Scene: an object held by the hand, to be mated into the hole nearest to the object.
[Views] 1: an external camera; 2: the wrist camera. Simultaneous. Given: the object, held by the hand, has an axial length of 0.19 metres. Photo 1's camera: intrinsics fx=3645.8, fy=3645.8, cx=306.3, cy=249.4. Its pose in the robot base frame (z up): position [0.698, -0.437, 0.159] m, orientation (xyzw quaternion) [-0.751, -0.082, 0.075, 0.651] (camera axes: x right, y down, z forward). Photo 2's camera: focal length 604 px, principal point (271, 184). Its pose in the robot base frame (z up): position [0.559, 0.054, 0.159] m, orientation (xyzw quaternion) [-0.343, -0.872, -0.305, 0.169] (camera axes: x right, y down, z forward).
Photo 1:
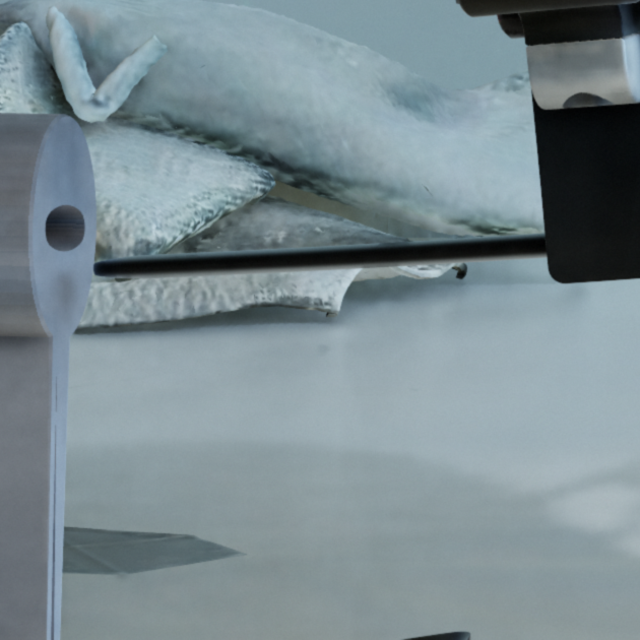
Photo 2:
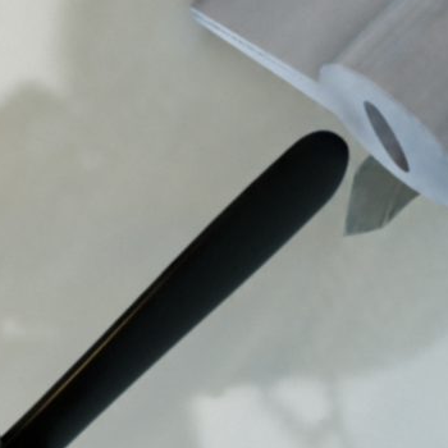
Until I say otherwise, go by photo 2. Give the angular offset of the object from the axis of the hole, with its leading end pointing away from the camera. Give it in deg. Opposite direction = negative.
9

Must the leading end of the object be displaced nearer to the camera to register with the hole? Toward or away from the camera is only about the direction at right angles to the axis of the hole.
yes

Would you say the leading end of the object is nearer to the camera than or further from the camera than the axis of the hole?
further
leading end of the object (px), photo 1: (98, 269)
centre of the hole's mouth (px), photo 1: (65, 228)
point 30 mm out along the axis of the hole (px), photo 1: (241, 232)
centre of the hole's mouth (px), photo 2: (387, 138)
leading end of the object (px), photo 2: (344, 144)
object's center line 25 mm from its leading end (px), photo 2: (255, 229)
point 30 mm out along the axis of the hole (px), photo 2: (278, 248)
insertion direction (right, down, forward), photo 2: [0.71, -0.70, 0.09]
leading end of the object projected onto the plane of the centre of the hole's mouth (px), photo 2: (364, 124)
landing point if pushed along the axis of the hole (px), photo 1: (64, 268)

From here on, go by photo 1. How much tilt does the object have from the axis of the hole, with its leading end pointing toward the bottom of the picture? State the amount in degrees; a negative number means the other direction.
5

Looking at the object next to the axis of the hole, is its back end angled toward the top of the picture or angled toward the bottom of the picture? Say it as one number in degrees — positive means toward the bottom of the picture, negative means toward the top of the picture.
-5
